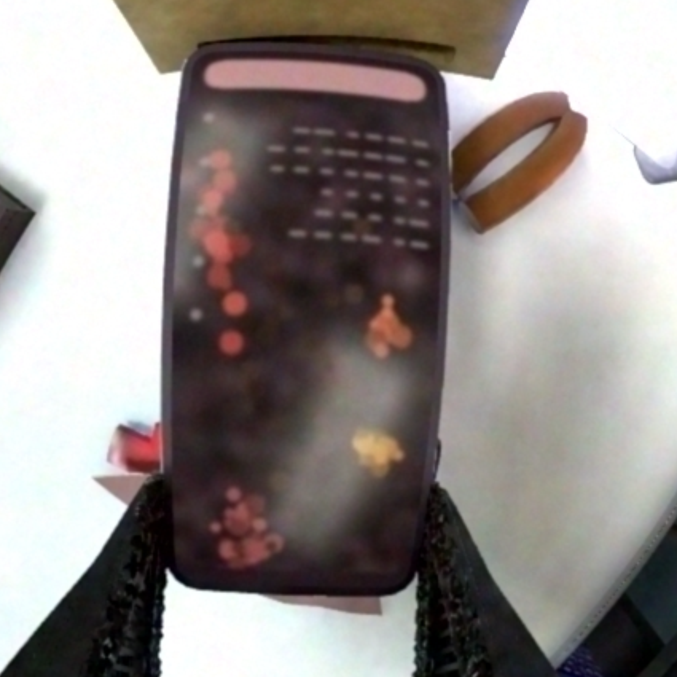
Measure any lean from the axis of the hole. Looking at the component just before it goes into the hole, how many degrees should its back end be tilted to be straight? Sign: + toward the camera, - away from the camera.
+6.7°
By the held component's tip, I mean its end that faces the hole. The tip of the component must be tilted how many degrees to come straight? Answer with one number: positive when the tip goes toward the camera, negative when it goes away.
-6.7°
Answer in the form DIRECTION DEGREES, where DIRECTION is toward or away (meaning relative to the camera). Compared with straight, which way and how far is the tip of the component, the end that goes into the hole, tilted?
toward 6.7
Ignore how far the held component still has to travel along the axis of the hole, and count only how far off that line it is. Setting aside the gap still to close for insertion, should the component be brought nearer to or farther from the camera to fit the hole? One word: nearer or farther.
farther
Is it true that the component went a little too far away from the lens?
No
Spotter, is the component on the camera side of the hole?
Yes
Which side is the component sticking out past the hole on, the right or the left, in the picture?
left
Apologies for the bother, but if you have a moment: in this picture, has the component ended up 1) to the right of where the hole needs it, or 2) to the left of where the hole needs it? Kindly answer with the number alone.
2
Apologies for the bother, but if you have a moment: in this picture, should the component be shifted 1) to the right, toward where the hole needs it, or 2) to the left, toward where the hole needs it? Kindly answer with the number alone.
1
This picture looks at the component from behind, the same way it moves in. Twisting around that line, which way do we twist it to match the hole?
Counterclockwise.
